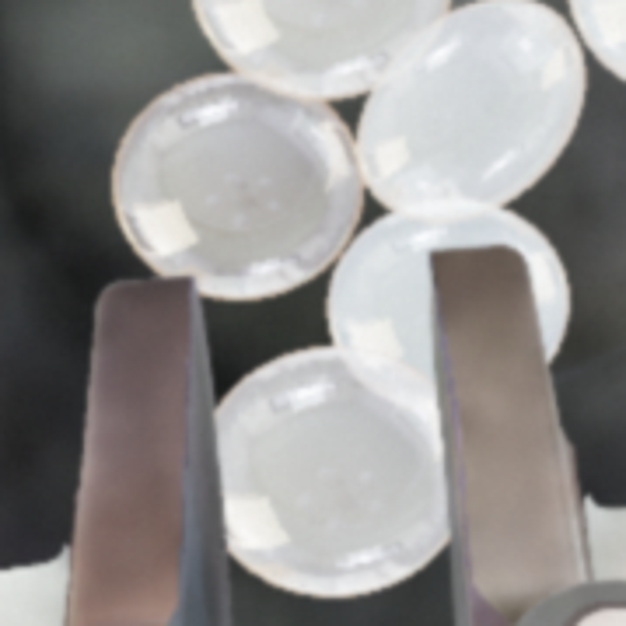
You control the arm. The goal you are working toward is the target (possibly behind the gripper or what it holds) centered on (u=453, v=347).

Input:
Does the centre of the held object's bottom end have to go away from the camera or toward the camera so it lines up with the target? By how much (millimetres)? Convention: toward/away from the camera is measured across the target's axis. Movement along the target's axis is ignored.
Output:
away, 3.9 mm
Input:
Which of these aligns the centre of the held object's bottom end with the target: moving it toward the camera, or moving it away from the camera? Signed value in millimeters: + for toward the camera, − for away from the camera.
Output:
-3.9
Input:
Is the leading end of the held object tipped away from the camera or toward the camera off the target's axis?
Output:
away
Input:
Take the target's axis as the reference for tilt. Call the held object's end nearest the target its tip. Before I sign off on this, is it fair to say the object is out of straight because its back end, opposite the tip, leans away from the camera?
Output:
No
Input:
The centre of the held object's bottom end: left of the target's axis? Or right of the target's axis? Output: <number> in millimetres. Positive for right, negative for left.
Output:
-9.5
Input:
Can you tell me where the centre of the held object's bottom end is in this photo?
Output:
x=334, y=447
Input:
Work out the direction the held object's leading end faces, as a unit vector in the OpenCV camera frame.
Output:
[-0.07, -0.43, 0.90]
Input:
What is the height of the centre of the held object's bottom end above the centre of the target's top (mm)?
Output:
16.3 mm
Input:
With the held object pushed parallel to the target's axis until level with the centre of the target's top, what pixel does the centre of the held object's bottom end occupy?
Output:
x=327, y=317
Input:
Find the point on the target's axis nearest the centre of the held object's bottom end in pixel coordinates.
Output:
x=469, y=478
